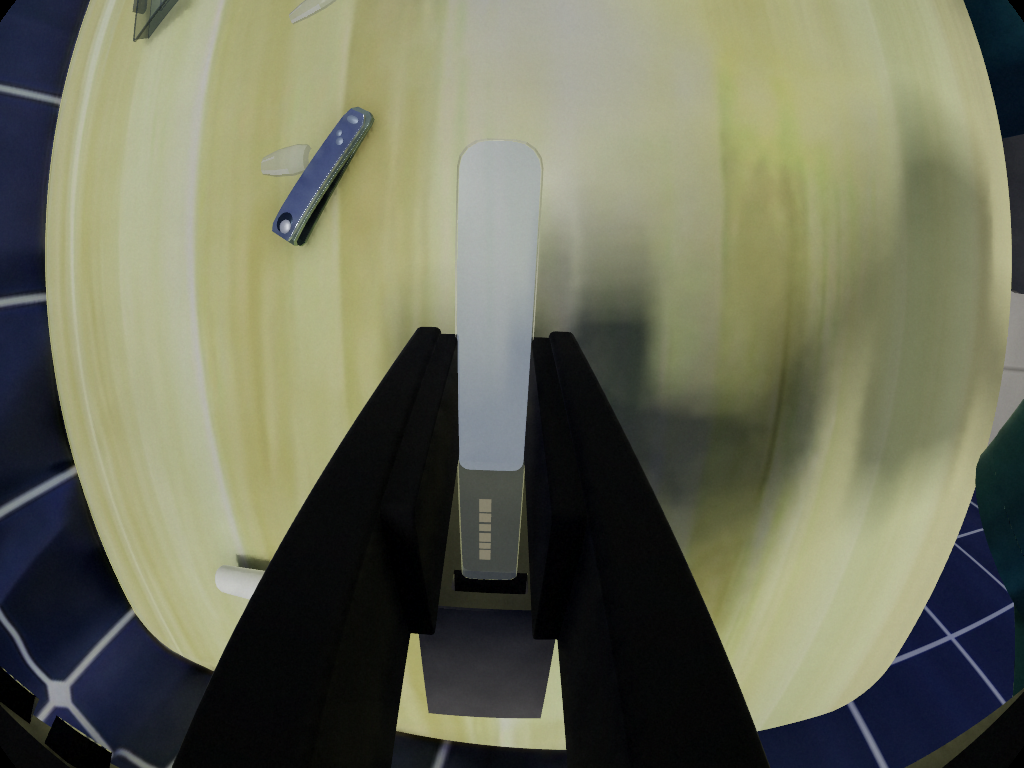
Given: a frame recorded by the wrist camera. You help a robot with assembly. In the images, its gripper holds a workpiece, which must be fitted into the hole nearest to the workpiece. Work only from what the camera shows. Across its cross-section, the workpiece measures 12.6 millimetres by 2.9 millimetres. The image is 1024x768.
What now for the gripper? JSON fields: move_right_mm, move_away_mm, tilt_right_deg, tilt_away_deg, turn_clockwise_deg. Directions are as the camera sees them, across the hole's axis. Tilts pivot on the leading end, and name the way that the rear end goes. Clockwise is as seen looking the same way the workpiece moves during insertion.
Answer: {"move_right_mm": 0.3, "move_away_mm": -1.6, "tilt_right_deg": 1, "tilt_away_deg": 11, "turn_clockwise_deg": 1}
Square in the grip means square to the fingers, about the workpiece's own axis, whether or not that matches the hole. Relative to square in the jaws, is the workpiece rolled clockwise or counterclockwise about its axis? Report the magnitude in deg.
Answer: 0 degrees
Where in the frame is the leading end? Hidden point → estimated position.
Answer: (489, 575)
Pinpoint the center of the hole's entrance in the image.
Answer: (490, 582)
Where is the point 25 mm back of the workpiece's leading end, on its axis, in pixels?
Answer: (490, 495)
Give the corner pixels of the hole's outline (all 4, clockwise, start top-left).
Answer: (454, 569), (527, 573), (528, 594), (450, 590)
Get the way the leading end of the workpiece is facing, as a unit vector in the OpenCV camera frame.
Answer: [-0.04, 0.91, 0.42]
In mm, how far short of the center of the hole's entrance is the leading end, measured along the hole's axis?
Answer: 0.7 mm
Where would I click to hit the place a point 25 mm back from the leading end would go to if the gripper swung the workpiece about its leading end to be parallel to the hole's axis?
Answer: (492, 482)
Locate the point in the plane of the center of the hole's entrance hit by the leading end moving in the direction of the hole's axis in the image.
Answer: (489, 578)
